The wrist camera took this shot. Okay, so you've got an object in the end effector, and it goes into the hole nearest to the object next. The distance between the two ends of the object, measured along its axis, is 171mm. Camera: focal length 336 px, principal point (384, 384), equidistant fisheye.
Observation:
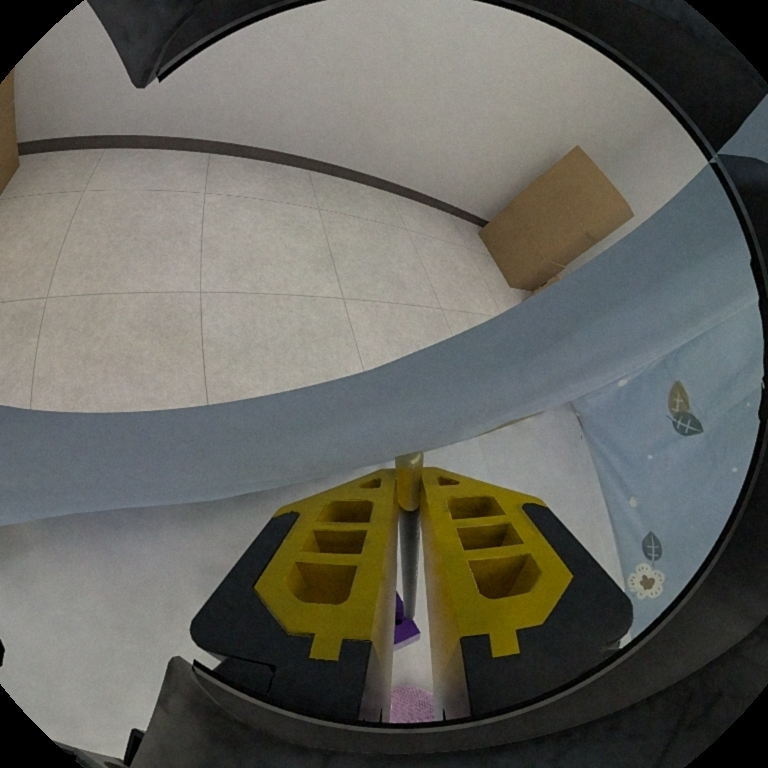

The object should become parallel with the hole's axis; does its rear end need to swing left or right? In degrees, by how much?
Left, 1 degree
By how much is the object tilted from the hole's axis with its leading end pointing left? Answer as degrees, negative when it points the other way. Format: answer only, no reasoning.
1
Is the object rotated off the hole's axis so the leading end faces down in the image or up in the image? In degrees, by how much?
Down, 1 degree
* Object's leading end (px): (409, 615)
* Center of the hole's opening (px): (396, 618)
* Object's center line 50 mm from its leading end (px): (409, 595)
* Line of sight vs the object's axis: 13 degrees
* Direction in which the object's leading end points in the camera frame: [0.06, 0.79, 0.61]
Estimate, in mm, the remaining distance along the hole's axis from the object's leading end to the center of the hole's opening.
Can't tell exactly when looking along the axis: roughly 0 to 18 mm. A side view would settle it.
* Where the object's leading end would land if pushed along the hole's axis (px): (409, 616)
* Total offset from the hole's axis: 8.6 mm
